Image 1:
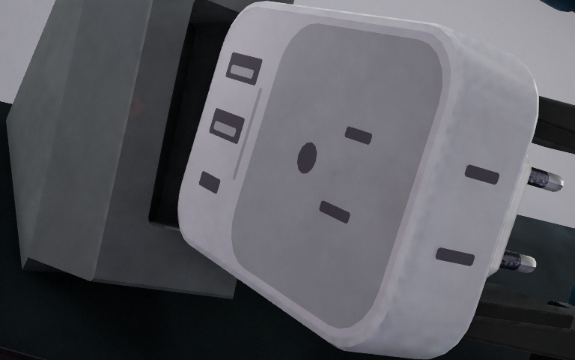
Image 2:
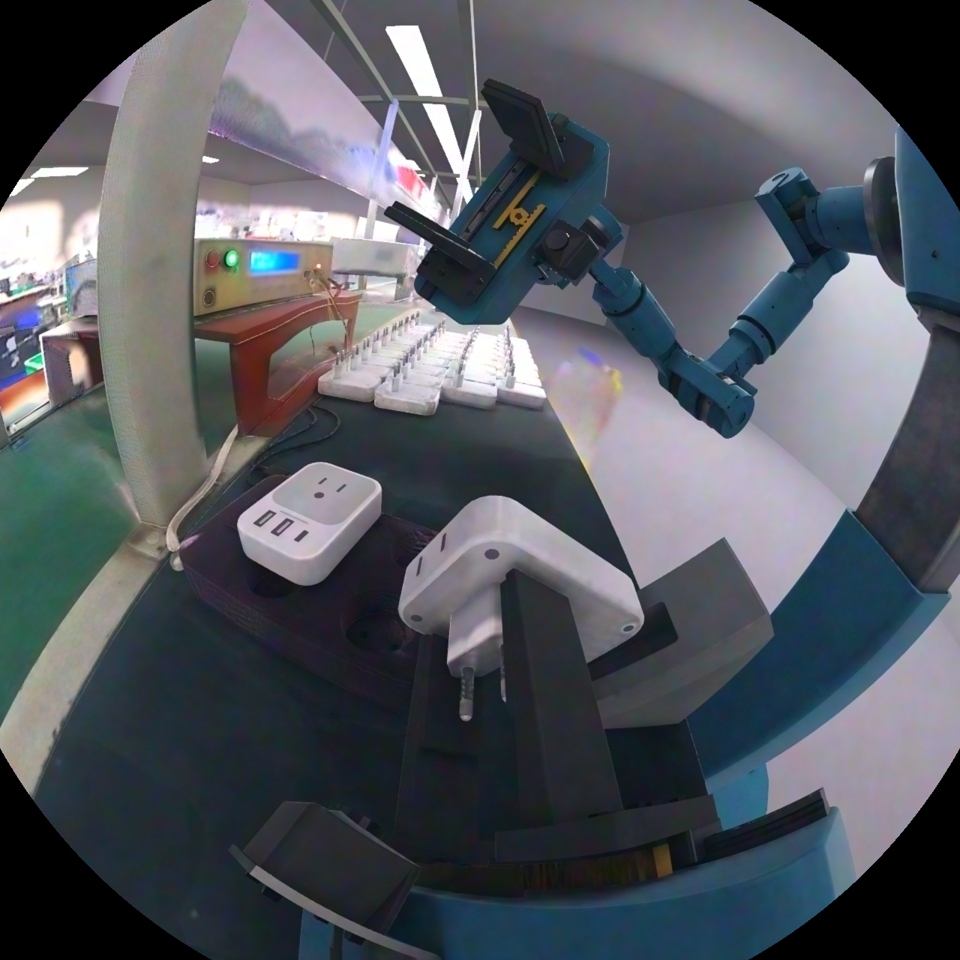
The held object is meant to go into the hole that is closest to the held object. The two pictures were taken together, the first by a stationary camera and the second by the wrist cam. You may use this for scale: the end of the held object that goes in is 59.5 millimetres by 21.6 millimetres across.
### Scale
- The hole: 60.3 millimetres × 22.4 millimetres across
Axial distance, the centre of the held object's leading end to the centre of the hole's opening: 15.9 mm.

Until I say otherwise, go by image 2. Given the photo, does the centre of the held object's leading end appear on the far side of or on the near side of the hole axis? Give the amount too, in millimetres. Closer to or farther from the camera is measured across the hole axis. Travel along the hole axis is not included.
far side, 2 mm

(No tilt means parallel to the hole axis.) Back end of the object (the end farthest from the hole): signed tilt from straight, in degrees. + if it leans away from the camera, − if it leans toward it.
11°

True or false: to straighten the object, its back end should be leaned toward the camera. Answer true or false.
true

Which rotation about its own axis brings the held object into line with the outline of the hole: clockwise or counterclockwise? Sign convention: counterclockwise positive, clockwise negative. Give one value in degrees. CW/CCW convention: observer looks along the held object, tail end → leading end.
0

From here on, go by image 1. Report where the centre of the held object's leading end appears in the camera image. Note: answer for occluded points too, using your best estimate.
(234, 124)

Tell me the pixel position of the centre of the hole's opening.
(204, 118)

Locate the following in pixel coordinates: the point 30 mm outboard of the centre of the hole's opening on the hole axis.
(275, 123)

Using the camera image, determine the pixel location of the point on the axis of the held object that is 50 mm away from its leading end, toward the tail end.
(349, 169)

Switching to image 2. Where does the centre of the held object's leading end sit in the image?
(596, 637)

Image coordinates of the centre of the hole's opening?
(614, 648)

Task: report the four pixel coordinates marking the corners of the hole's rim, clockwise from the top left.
(557, 653), (662, 599), (679, 640), (564, 692)

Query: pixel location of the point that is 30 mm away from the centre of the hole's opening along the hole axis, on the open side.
(583, 630)

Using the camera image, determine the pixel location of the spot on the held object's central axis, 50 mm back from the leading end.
(511, 597)

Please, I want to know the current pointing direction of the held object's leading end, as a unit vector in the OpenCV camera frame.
[0.79, 0.52, 0.33]

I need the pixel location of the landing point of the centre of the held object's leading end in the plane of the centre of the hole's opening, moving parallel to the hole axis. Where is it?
(611, 646)

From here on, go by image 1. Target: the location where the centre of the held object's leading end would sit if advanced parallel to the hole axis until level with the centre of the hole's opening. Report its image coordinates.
(199, 121)

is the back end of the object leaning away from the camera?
no

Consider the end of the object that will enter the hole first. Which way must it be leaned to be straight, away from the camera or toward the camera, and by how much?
Toward the camera, 7°

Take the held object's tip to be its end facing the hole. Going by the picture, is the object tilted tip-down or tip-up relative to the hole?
tip-up

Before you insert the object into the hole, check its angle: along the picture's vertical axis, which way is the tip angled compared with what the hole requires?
Up
